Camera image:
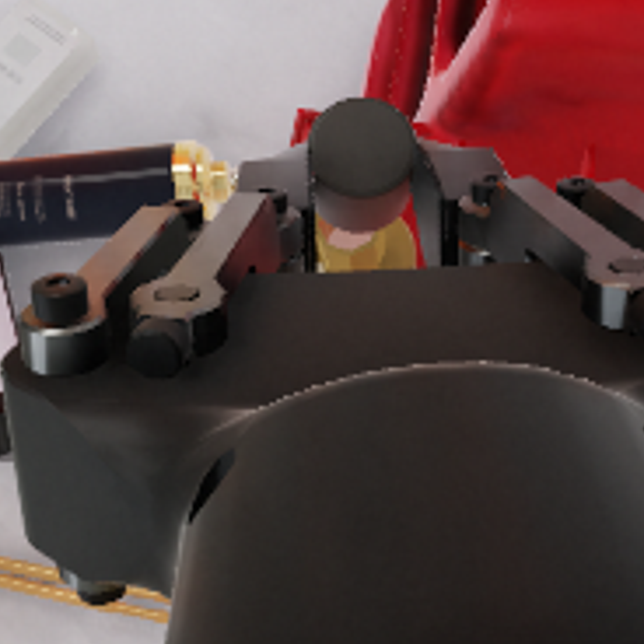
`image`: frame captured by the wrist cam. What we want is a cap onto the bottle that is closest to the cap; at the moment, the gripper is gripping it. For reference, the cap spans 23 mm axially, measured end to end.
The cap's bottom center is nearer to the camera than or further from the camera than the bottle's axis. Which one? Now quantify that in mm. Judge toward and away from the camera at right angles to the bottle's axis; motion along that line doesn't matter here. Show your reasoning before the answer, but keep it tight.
Bottom at (359, 186), bottle at (348, 222)
Gap along the axis ≈ 35.9 mm
Pushed straight on, it lands at (366, 240)
Its miss has a component of 20.7 px nearer to the camera
Scale that way ≈ 3.83 px/mm
Offset = 20.7 / 3.83 = 5.4 mm
So: Nearer, 5.4 mm

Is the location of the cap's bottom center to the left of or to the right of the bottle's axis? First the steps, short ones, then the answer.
Bottom at (359, 186), bottle at (348, 222)
Gap along the axis ≈ 35.9 mm
Pushed straight on, it lands at (366, 240)
Its miss has a component of 15.6 px to the right
Scale that way ≈ 4.11 px/mm
Offset = 15.6 / 4.11 = 3.8 mm
So: Right
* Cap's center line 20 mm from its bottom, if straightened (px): (354, 149)
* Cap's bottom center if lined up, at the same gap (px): (338, 166)
